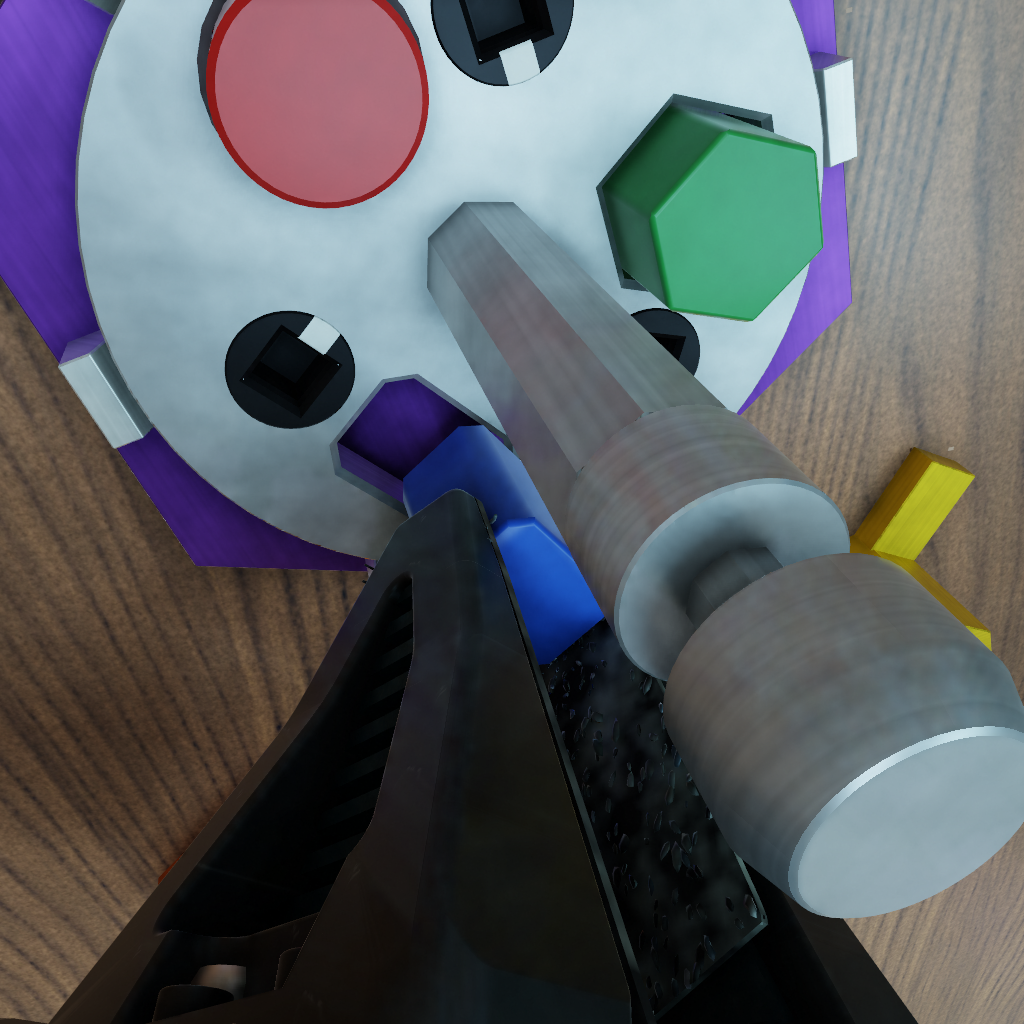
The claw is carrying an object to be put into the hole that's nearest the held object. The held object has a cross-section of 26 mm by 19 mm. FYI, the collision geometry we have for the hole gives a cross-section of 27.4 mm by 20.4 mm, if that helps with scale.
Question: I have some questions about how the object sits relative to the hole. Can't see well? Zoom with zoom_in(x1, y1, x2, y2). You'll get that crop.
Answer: zoom_in(220, 190, 740, 710)
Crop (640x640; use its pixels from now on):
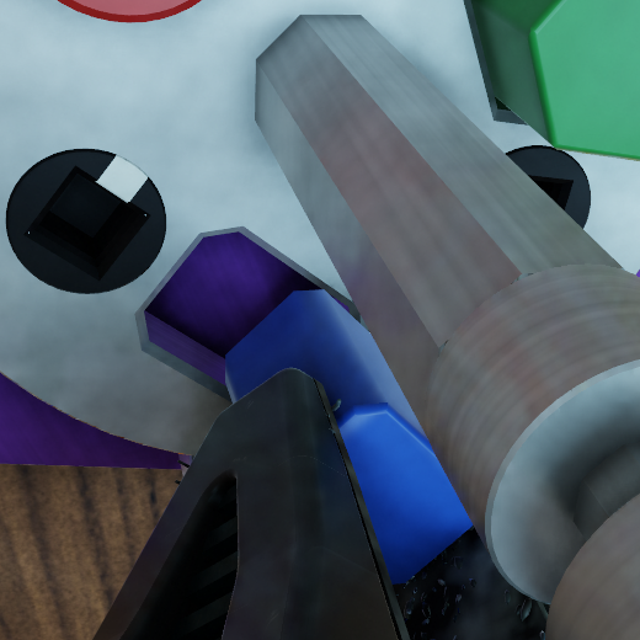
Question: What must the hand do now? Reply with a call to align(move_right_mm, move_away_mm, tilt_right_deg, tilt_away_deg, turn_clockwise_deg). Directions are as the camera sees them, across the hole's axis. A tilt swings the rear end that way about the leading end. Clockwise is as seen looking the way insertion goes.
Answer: align(-6.4, -9.2, -1, 1, -8)
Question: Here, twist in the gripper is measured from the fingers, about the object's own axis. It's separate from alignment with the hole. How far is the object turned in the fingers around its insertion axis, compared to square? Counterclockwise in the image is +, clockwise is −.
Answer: -8°
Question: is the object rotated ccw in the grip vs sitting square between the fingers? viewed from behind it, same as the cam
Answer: no
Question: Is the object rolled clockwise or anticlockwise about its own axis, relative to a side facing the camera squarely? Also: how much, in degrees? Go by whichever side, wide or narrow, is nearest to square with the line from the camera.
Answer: 19° anticlockwise
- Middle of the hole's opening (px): (252, 328)
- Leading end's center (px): (319, 373)
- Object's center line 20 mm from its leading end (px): (356, 449)
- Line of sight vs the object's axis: 33°
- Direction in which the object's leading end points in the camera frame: [-0.27, -0.51, 0.82]
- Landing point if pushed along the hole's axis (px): (314, 362)
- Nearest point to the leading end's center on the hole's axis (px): (256, 339)
